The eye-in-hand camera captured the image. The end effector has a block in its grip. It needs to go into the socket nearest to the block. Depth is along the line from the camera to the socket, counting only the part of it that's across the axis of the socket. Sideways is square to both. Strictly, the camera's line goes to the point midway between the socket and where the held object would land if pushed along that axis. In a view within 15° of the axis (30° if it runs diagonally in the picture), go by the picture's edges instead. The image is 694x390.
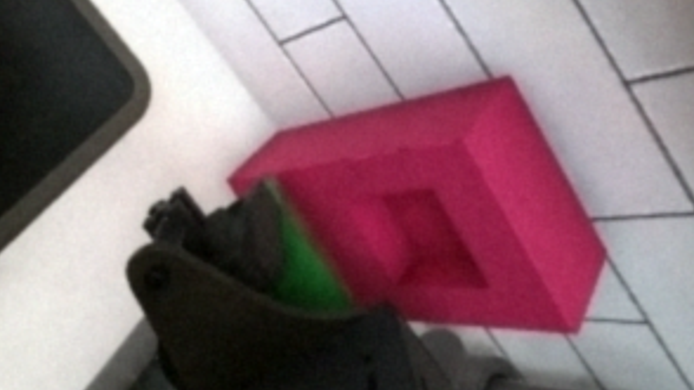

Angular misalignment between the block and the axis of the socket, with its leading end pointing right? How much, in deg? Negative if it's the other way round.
+14
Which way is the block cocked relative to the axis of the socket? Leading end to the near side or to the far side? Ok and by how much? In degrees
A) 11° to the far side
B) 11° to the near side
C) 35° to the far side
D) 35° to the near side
D
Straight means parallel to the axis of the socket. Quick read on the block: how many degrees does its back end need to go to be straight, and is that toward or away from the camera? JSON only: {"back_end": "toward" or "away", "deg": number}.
{"back_end": "toward", "deg": 35}
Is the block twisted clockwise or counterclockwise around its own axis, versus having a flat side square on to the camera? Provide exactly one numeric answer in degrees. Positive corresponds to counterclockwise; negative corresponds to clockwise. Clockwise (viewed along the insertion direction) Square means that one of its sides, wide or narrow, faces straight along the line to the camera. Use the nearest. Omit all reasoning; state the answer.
-25
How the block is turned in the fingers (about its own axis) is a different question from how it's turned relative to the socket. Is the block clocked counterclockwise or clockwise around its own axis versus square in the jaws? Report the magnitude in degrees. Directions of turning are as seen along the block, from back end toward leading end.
0°
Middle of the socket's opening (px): (412,240)
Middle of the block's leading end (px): (312,238)
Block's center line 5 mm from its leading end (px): (299,248)
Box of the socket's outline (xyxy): [341, 187, 491, 288]
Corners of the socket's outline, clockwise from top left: (341,197), (432,187), (491,288), (395,285)
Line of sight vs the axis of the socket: 54°
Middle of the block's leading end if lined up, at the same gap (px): (376,292)
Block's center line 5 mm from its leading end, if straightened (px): (303,249)
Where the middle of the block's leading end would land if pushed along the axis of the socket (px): (351,192)
